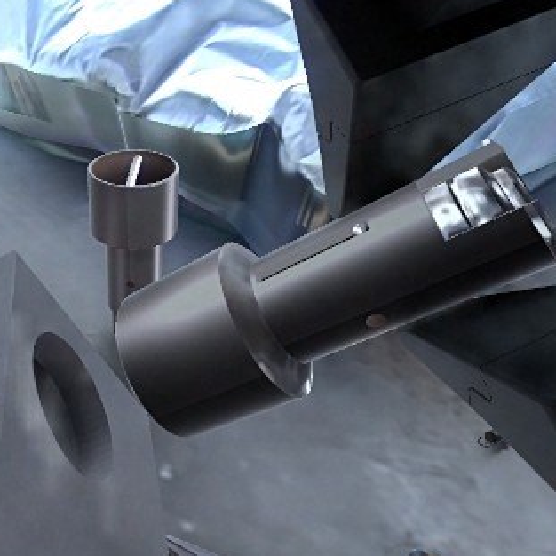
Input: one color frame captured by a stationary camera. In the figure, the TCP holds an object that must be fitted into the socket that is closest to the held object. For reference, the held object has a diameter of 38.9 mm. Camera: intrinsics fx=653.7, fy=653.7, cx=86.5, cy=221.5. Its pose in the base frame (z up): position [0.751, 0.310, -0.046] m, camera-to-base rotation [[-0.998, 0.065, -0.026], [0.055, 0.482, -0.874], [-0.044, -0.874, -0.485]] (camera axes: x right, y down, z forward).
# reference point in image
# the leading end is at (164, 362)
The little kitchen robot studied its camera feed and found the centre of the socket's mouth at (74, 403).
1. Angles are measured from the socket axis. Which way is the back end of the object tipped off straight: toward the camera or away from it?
The back end is tipped toward the camera.
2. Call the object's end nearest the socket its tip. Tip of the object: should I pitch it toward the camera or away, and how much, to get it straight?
Toward, 16.2°
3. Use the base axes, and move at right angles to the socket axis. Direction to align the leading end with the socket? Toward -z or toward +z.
+z
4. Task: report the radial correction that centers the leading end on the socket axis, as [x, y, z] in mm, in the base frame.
[1.2, 3.3, 2.0]
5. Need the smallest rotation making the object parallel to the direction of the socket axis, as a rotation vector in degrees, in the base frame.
[5, -11, 11]
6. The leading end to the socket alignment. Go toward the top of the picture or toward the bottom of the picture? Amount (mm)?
Down, 0.4 mm
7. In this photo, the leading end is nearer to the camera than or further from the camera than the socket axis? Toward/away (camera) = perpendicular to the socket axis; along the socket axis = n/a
Further
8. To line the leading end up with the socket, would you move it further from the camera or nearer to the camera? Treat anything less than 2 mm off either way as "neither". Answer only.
Nearer
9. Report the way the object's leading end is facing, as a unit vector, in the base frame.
[0.75, -0.25, -0.61]
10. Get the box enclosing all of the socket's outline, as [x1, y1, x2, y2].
[32, 332, 112, 482]
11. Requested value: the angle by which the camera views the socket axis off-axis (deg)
68.3 degrees
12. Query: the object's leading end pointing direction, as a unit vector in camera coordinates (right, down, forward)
[-0.74, 0.46, 0.50]
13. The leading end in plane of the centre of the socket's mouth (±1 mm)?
No
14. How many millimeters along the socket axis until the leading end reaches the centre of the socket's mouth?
25.4 mm
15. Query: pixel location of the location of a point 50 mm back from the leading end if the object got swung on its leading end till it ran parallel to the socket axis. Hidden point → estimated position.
(350, 281)
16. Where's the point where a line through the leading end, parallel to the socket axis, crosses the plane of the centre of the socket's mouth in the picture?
(79, 400)
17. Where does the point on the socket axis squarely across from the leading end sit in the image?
(161, 365)
